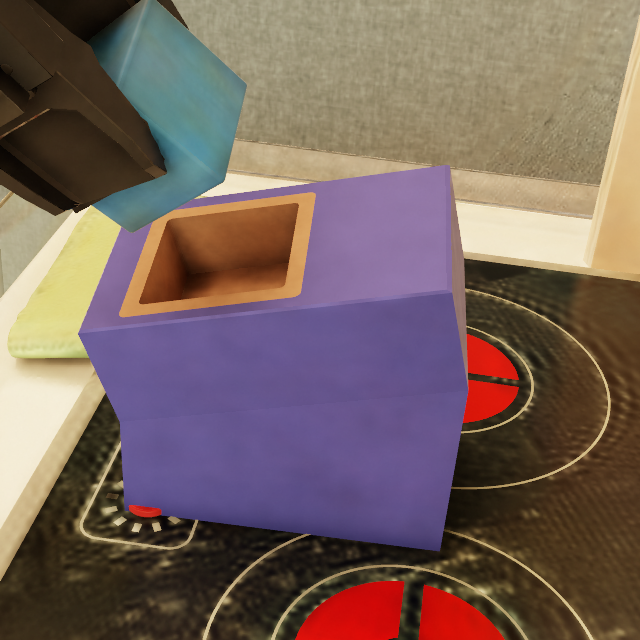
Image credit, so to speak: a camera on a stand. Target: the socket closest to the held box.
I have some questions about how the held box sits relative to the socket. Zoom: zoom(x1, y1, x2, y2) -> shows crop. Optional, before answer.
zoom(0, 10, 340, 350)
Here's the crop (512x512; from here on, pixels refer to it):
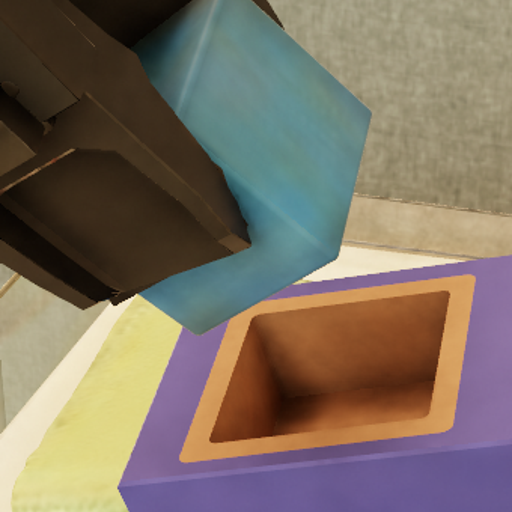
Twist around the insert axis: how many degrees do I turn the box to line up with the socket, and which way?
9°, counterclockwise
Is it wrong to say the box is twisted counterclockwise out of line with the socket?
Yes
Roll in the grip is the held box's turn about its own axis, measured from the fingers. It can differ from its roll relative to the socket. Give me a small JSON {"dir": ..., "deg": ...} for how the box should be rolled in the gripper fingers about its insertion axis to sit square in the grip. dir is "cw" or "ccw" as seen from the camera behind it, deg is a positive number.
{"dir": "ccw", "deg": 8}
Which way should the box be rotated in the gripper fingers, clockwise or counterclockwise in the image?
Counterclockwise
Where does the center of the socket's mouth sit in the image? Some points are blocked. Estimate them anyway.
(334, 363)
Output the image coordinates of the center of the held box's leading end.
(286, 225)
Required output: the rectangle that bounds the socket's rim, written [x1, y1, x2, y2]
[207, 289, 451, 444]
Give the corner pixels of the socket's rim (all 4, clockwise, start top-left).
(252, 315), (451, 289), (428, 418), (207, 444)
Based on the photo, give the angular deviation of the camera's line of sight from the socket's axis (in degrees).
57°
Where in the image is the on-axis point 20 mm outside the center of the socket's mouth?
(298, 256)
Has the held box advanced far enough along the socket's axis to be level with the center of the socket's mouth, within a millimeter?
no
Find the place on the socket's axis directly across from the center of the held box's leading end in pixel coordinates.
(287, 223)
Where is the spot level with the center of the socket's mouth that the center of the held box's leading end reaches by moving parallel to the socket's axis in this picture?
(334, 365)
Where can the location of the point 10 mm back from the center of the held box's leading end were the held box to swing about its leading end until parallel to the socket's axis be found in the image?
(266, 165)
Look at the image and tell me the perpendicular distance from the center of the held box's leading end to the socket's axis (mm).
0.5 mm
